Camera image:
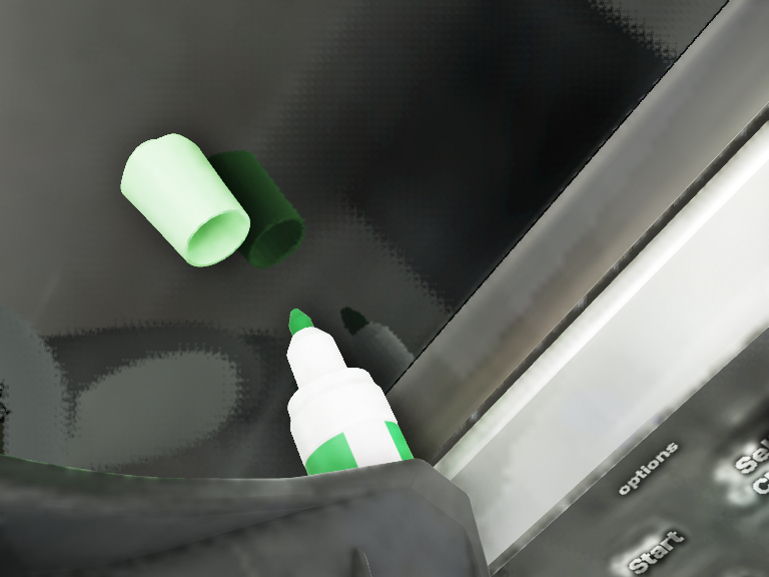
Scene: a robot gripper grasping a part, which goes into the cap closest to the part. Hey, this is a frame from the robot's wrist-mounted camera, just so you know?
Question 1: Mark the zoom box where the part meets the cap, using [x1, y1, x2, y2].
[70, 130, 420, 480]
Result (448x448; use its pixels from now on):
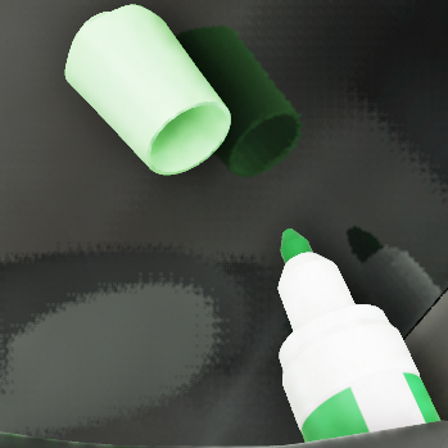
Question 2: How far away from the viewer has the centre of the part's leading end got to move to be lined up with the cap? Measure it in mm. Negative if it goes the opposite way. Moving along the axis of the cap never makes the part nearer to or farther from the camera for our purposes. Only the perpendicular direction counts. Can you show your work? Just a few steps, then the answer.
Leading end at (287, 231), cap at (189, 139)
Gap along the axis ≈ 23.8 mm
Pushed straight in, it lands at (201, 129)
Its miss has a component of 0.5 px toward the viewer
Scale that way ≈ 3.55 px/mm
Offset = 0.5 / 3.55 = 0.1 mm
So: 0.1
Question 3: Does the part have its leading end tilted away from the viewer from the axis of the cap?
yes
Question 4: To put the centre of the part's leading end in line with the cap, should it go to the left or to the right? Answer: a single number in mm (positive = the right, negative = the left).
-2.5
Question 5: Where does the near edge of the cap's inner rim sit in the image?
(172, 118)
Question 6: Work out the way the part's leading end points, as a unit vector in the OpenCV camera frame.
[-0.40, -0.75, 0.52]
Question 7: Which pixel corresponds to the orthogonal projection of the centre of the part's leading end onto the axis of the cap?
(275, 242)
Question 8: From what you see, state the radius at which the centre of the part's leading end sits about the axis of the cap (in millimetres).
2.5 mm
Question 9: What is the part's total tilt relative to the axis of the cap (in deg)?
16°
